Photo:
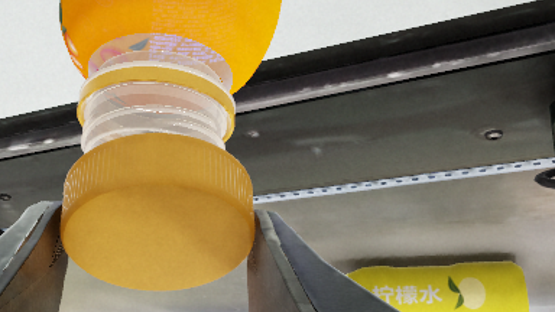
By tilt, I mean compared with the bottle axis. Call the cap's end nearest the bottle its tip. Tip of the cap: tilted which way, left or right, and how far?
3.4° to the left

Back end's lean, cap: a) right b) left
a

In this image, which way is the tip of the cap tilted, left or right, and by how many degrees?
Left, 3.4 degrees

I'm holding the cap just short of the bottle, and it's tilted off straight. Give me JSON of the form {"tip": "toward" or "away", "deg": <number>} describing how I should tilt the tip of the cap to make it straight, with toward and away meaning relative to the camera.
{"tip": "toward", "deg": 15.4}

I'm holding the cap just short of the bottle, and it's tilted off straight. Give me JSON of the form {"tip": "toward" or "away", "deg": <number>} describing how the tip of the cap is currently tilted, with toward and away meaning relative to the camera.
{"tip": "away", "deg": 15.4}

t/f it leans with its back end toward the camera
true

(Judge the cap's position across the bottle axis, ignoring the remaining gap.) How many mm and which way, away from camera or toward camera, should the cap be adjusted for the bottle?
17.3 mm away from the camera.

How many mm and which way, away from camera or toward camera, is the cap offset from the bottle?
17.3 mm toward the camera.

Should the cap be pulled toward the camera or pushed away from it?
pushed

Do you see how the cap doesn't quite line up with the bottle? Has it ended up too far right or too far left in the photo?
It's ended up too far right.

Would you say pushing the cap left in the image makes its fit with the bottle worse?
No
